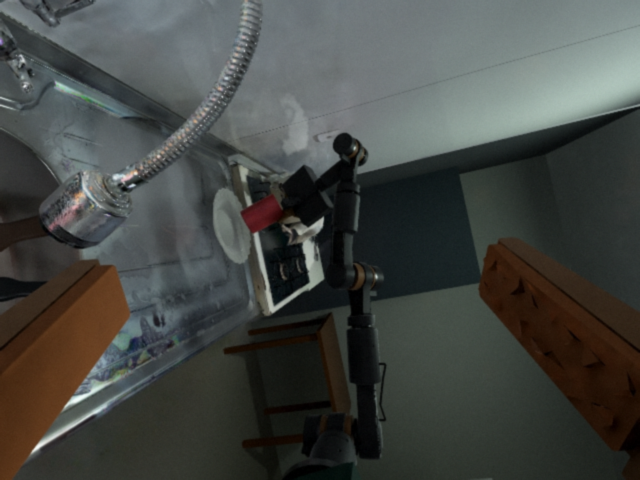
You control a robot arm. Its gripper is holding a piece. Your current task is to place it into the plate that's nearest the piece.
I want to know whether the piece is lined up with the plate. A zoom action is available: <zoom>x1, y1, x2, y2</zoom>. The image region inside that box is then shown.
<zoom>170, 160, 320, 310</zoom>
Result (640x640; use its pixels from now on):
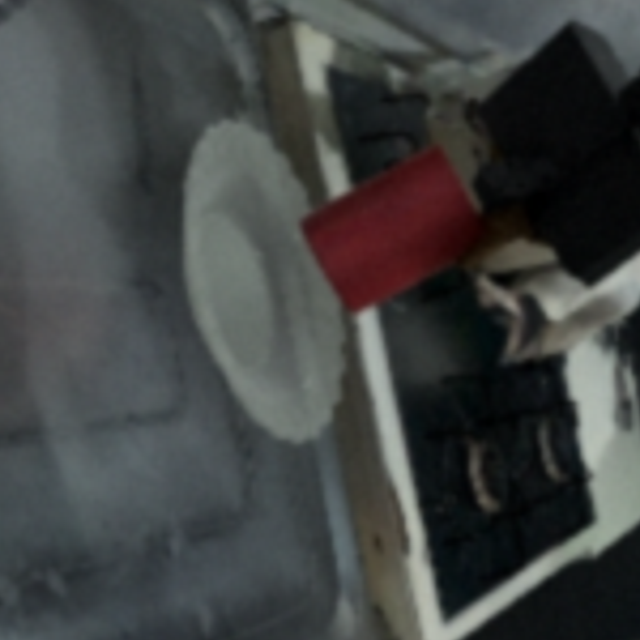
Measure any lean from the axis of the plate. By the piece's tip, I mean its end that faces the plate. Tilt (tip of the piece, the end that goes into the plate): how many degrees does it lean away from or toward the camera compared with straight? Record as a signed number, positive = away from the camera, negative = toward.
-15.1°
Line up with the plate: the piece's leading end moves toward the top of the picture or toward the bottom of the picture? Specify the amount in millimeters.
Hard to tell from this view: probably between 4.0 mm up and 8.0 mm down. A closer look or another angle would help.
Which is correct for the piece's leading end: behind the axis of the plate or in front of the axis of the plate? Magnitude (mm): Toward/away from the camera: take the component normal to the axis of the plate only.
Unclear from this view: probably between 10.0 mm in front and 18.0 mm behind. I'd look again from closer, or from another side.
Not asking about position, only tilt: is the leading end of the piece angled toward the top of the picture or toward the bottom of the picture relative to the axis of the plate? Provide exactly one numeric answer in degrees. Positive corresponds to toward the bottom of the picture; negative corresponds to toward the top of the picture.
+15.7
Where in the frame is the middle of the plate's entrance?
(272, 281)
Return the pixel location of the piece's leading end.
(326, 267)
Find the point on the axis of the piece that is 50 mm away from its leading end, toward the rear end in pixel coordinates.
(392, 231)
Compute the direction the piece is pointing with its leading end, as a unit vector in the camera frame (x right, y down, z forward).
[-0.87, 0.48, -0.05]
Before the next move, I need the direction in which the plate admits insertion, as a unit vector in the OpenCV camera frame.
[-0.96, 0.20, 0.18]
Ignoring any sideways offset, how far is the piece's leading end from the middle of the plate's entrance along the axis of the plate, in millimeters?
Hard to tell from this far: roughly 0 to 72 mm. A closer look would help.
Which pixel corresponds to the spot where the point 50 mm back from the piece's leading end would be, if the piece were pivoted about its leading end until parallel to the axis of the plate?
(395, 251)
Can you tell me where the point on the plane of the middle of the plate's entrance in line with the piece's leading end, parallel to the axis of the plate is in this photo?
(279, 278)
